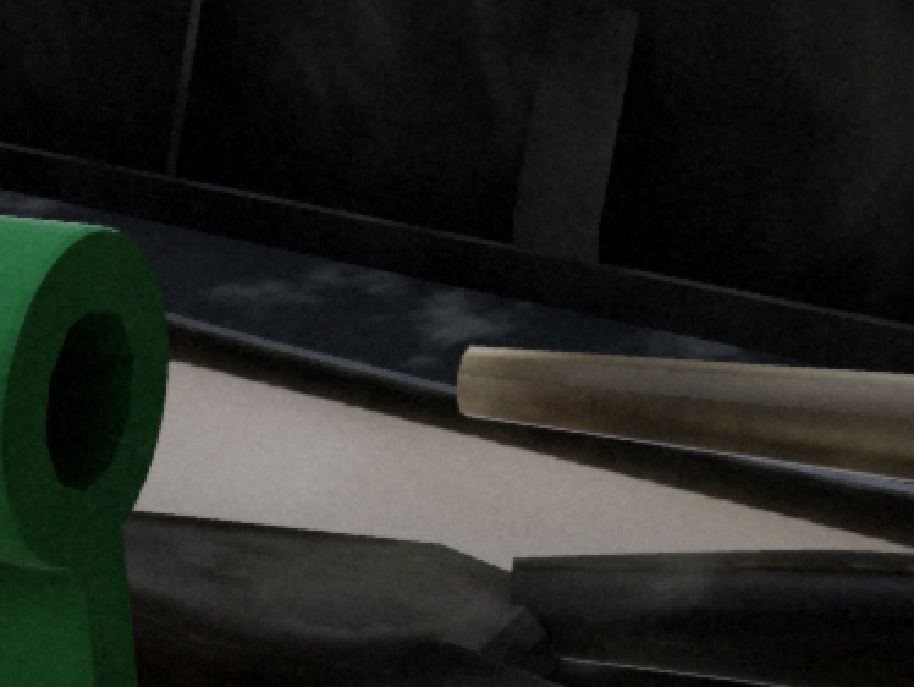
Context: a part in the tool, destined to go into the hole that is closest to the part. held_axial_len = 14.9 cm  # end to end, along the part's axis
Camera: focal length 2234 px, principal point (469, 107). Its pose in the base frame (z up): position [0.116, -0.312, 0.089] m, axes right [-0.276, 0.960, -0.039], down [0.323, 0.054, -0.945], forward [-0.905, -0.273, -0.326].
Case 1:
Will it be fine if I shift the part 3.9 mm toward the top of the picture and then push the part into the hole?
Not yet. That move goes the wrong way. Move the part 3.9 mm toward the bottom of the picture. Then guide it straight in.

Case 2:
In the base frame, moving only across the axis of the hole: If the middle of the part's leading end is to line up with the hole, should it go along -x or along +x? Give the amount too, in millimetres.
+x, 0.5 mm

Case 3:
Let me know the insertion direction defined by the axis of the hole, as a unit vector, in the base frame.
[-0.06, -1.00, 0.00]

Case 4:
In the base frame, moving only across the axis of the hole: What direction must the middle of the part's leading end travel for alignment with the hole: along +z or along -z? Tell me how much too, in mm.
-z, 4.2 mm

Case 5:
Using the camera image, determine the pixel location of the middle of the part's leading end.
(468, 380)

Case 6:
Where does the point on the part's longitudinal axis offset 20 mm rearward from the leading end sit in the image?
(797, 415)

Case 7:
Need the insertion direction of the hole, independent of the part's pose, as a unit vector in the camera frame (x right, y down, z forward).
[-0.94, -0.07, 0.33]

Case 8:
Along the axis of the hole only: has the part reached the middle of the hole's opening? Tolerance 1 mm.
No

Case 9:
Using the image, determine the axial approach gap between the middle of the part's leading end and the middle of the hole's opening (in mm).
25.7 mm

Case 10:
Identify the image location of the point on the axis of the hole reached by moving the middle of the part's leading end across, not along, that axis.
(468, 447)

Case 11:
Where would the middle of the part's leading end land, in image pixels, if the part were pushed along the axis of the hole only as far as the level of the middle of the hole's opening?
(88, 335)
